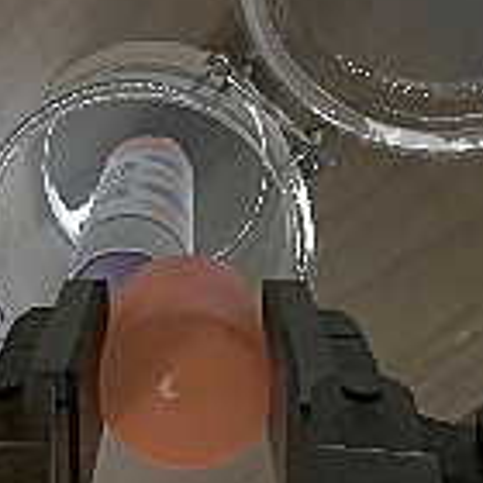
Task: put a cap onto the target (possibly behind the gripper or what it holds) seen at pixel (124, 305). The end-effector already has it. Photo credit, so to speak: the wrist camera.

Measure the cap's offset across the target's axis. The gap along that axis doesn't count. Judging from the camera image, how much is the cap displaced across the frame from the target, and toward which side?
12.0 mm toward the right
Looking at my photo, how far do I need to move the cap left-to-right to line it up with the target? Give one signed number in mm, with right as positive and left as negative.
-12.0 mm
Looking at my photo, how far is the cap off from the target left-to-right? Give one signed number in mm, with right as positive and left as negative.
+12.0 mm
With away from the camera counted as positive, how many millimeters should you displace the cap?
5.4 mm
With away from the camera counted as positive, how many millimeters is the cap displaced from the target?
-5.4 mm
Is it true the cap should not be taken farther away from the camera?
No
